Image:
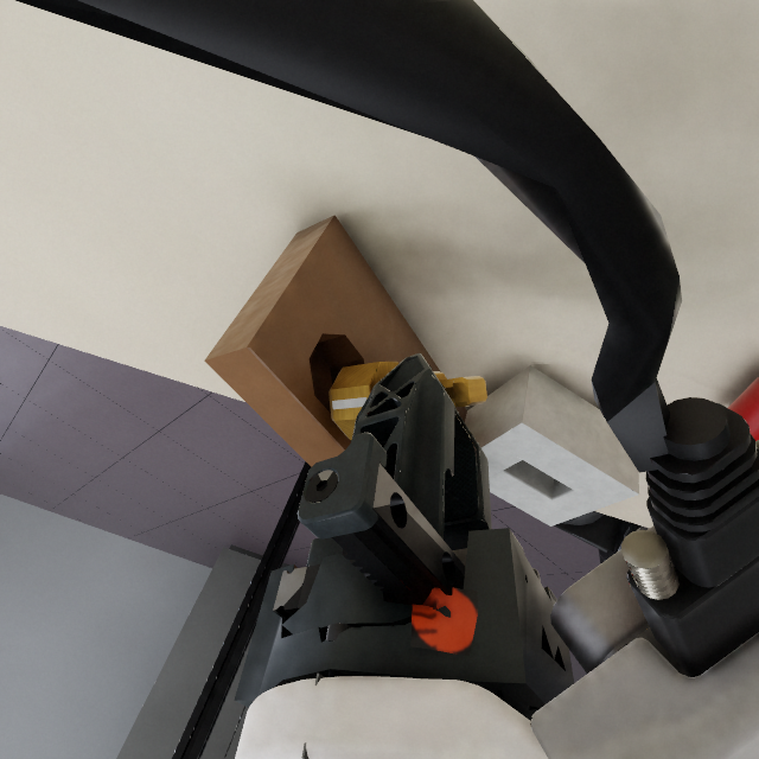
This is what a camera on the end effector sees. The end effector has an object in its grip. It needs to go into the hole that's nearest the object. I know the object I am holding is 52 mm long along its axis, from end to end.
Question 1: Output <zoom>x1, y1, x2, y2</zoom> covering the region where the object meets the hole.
<zoom>290, 270, 550, 530</zoom>
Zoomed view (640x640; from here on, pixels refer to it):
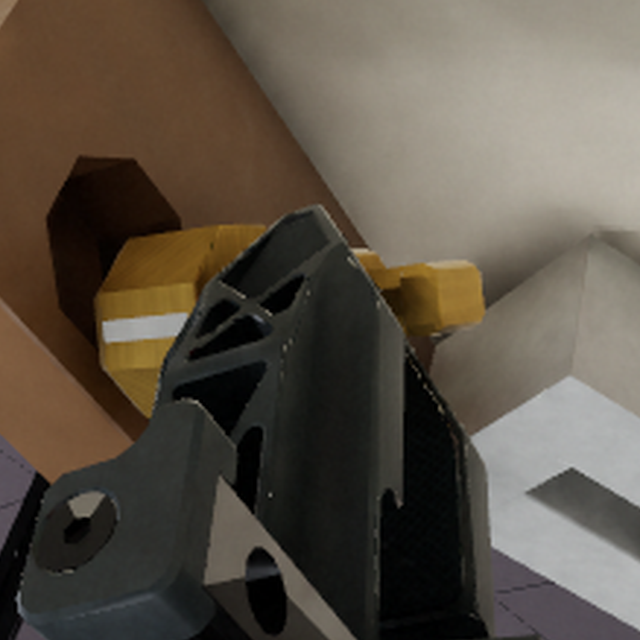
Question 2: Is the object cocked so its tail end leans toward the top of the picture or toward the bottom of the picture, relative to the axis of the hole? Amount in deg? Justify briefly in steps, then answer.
Leading end at (145, 327)
50 mm back along its center line: (451, 296)
If it were straight, that would be at (448, 268)
The difference has a component of 27.5 px toward the bottom of the picture
At about 7.9 px/mm, that's 27.5 / 7.9 = 3.5 mm
Its tail end leans asin(3.5 / 50) = 4° that way, so its leading end points toward the top of the picture
Final answer: down, 4°
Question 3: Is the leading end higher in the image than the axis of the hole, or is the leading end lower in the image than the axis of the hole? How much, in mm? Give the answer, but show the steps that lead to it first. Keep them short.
Leading end at (145, 327), hole at (123, 259)
Gap along the axis ≈ 2.1 mm
Pushed straight in, it lands at (134, 329)
Its miss has a component of 70.1 px toward the bottom of the picture
Scale that way ≈ 6.65 px/mm
Offset = 70.1 / 6.65 = 10.5 mm
Final answer: lower, 10.5 mm
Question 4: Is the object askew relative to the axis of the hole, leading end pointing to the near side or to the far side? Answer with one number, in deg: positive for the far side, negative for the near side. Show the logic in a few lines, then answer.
If it were straight, the object would be seen about 51° from end-on
It's seen about 51° from end-on
Its tail end leans 51 - 51 = 0°
Final answer: 0
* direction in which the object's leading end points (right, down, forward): [-0.81, 0.10, 0.58]
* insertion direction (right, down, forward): [-0.80, 0.17, 0.57]
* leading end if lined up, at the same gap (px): (134, 257)
